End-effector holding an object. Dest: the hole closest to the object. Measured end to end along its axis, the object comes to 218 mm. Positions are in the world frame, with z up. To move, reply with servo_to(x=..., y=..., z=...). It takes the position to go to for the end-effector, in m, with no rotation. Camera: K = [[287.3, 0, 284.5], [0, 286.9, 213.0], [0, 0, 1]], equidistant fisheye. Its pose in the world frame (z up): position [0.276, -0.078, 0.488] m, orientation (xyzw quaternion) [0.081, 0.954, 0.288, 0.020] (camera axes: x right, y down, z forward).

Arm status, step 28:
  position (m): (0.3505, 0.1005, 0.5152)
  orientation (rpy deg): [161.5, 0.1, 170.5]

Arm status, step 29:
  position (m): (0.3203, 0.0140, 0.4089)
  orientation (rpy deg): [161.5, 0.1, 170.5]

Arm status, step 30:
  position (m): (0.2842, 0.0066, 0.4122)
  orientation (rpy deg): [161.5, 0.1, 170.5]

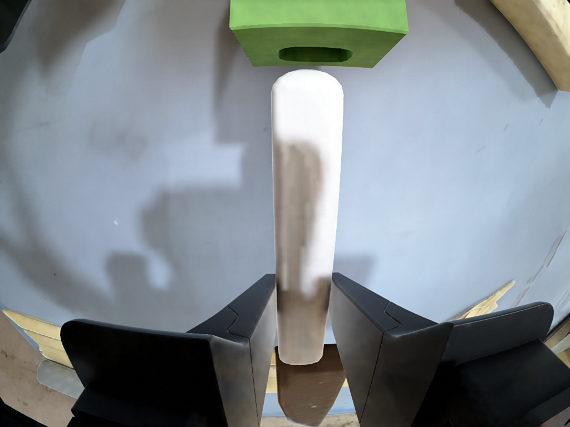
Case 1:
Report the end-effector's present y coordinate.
0.0066

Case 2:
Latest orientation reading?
[161.5, 0.1, 170.5]

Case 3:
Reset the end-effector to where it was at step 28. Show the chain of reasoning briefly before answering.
Now at (0.2842, 0.0066, 0.4122)
Move by (0.0663, 0.0939, 0.1030)
x: 0.2842 + 0.0663 = 0.3505
y: 0.0066 + 0.0939 = 0.1005
z: 0.4122 + 0.1030 = 0.5152
Answer: servo_to(x=0.3505, y=0.1005, z=0.5152)
